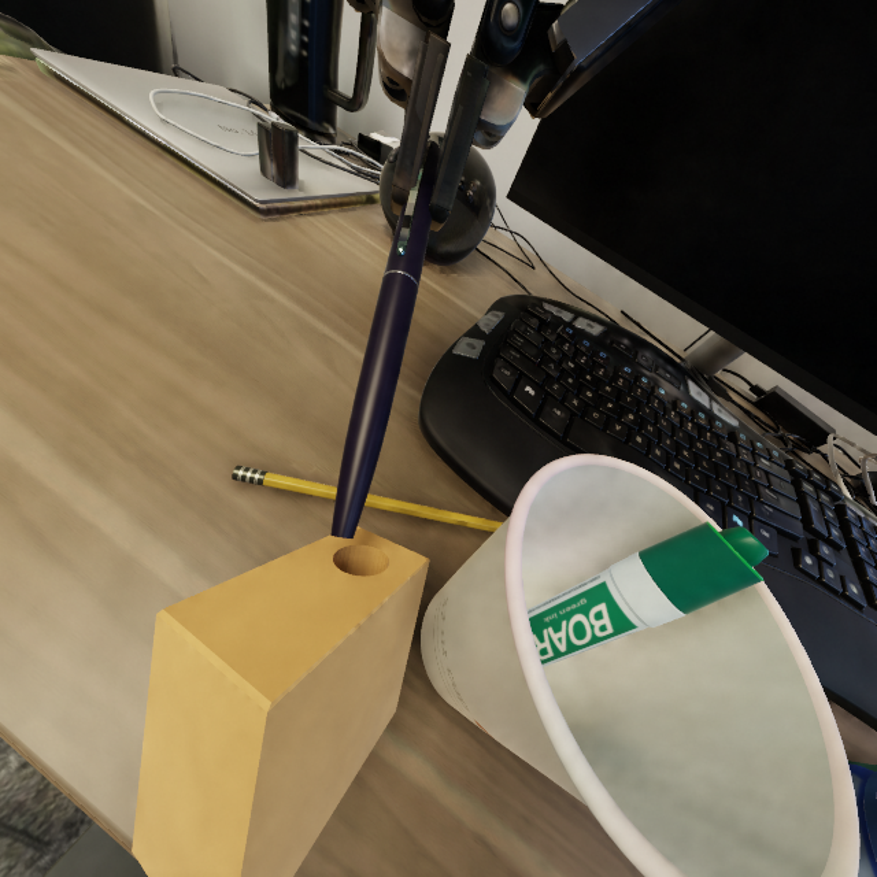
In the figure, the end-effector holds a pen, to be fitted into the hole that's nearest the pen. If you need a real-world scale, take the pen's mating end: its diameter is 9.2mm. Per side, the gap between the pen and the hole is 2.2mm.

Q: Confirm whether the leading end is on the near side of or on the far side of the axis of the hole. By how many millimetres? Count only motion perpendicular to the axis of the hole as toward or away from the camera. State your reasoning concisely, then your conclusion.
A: Leading end at (342, 536), hole at (361, 559)
Gap along the axis ≈ 7.4 mm
Pushed straight in, it lands at (336, 566)
Its miss has a component of 9.7 px to the near side
Scale that way ≈ 2.41 px/mm
Offset = 9.7 / 2.41 = 4.0 mm
Answer: Near side, 4.0 mm

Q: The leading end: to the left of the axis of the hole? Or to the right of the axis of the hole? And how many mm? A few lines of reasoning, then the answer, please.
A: Leading end at (342, 536), hole at (361, 559)
Gap along the axis ≈ 7.4 mm
Pushed straight in, it lands at (336, 566)
Its miss has a component of 23.4 px left
Scale that way ≈ 4.29 px/mm
Offset = 23.4 / 4.29 = 5.5 mm
Answer: Left, 5.5 mm

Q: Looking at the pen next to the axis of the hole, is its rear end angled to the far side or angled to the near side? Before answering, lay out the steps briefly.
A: If it were straight, the pen would be seen about 62° from end-on
It's seen about 86° from end-on
Its rear end leans 86 - 62 = 24° to the far side, so its leading end points to the near side
Answer: Far side

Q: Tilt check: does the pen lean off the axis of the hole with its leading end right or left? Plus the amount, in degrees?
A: Left, 2 deg
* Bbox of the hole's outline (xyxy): [332, 544, 389, 576]
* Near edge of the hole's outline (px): (359, 576)
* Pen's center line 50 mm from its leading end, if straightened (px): (383, 312)
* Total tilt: 24 deg
